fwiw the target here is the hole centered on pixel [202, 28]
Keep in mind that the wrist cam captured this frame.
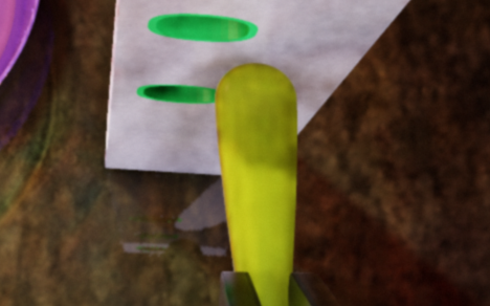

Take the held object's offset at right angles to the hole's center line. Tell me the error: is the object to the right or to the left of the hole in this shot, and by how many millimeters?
To the right, 14.0 millimeters

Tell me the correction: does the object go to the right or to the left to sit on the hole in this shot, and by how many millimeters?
To the left, 14.0 millimeters

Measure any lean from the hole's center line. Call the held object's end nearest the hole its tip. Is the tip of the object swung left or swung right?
It's swung left.

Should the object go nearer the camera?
Yes

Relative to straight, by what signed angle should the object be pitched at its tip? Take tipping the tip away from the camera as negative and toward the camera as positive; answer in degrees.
-7°

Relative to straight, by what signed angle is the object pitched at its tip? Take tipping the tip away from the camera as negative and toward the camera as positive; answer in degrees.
+7°

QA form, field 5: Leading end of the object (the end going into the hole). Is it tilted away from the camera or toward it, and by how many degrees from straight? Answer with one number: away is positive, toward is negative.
-7°
